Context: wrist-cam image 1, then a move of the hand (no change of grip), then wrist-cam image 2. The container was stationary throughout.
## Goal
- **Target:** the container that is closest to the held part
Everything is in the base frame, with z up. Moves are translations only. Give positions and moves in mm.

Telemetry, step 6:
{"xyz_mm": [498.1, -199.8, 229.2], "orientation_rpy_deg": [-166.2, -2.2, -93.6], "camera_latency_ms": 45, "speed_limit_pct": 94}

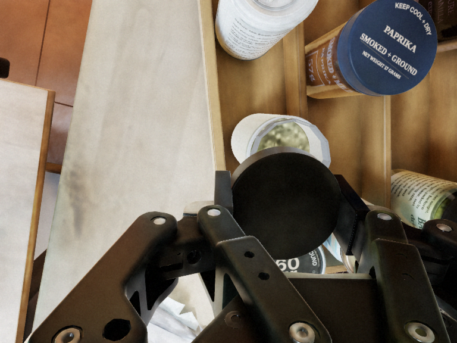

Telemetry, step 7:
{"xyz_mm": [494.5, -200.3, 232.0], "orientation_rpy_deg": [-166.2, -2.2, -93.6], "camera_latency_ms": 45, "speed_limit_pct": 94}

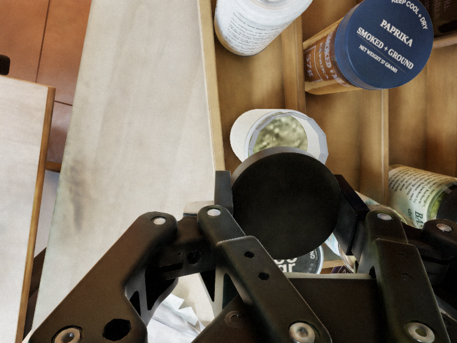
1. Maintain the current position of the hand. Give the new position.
[494.5, -200.3, 232.0]
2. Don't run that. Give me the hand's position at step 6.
[498.1, -199.8, 229.2]
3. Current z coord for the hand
232.0
